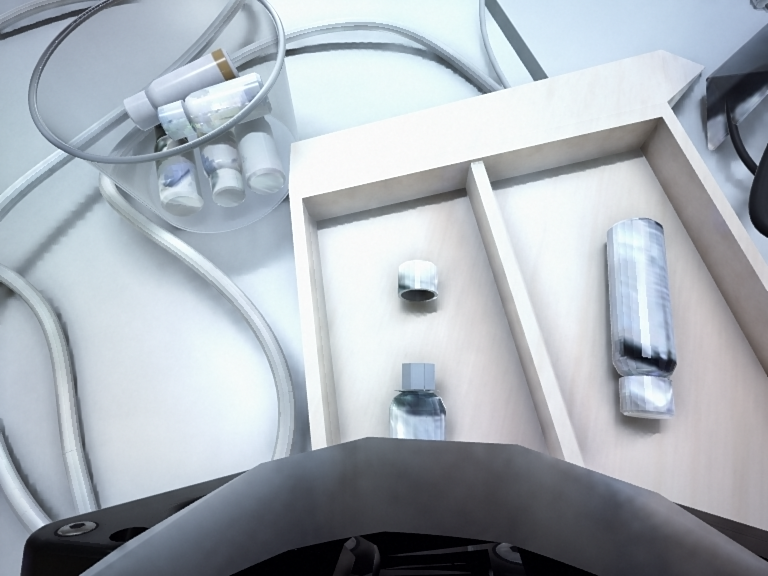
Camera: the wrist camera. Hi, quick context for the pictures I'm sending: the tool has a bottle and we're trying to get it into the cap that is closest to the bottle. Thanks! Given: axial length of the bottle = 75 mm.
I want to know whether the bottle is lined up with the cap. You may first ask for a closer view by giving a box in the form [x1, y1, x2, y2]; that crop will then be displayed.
[290, 270, 520, 500]
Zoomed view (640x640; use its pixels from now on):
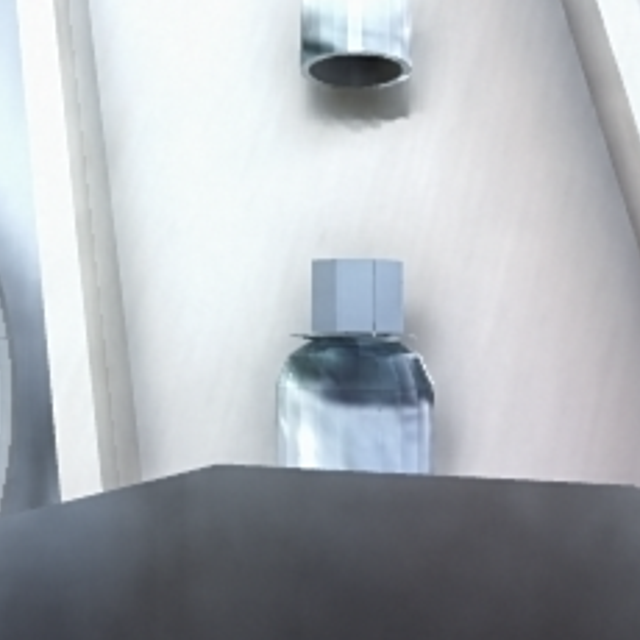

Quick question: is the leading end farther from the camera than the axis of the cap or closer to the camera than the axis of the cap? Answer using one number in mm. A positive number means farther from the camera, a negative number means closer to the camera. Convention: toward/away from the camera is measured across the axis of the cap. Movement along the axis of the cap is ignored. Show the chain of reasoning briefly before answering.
Leading end at (357, 261), cap at (355, 70)
Gap along the axis ≈ 31.8 mm
Pushed straight in, it lands at (356, 50)
Its miss has a component of 20.7 px closer to the camera
Scale that way ≈ 2.29 px/mm
Offset = 20.7 / 2.29 = 9.0 mm
Answer: -9.0

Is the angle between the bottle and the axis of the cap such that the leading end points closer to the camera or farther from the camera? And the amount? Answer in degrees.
Closer, 8°

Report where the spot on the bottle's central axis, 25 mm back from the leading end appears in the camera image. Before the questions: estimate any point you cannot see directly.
(358, 447)

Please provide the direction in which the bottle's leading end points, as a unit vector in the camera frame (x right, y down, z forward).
[0.01, -0.97, 0.22]

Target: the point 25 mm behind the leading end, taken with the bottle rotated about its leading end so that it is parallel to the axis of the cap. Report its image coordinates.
(358, 448)
